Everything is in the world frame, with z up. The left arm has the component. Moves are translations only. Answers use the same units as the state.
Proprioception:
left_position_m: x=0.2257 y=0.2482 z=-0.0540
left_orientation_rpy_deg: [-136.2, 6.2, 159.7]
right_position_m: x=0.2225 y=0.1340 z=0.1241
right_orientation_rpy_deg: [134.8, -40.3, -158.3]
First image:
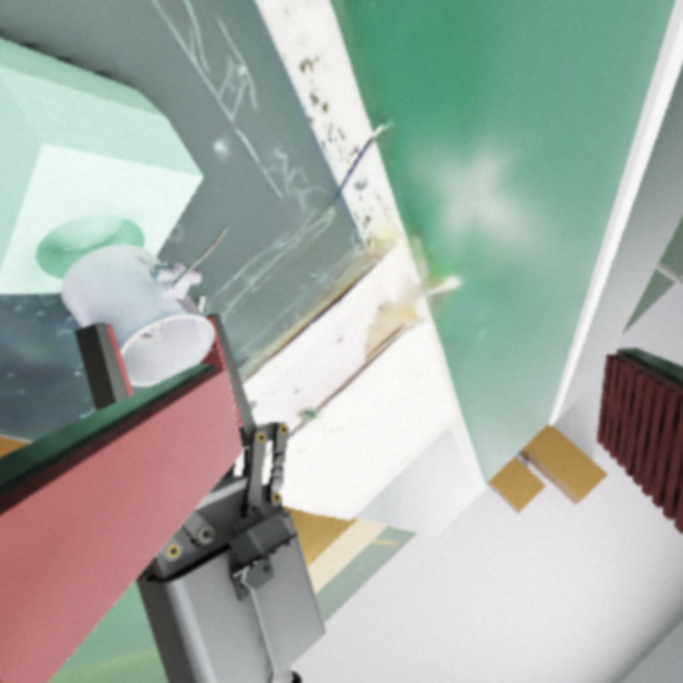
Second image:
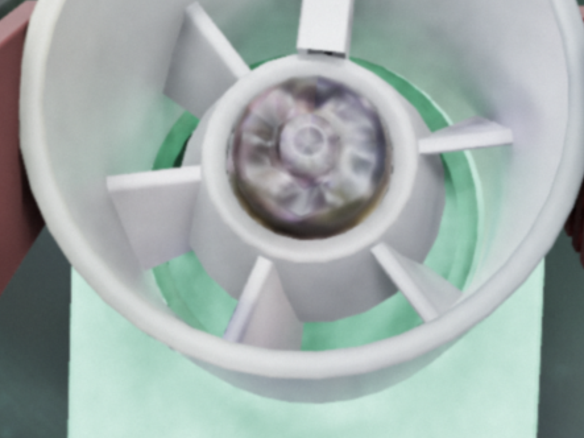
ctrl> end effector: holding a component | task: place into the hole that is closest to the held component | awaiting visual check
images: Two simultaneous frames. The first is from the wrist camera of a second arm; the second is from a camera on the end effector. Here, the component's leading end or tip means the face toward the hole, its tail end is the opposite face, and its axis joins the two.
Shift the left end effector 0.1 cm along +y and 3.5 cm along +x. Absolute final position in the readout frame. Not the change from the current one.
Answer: x=0.2607 y=0.2492 z=-0.0540

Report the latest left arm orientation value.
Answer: [-136.2, 6.2, 159.7]
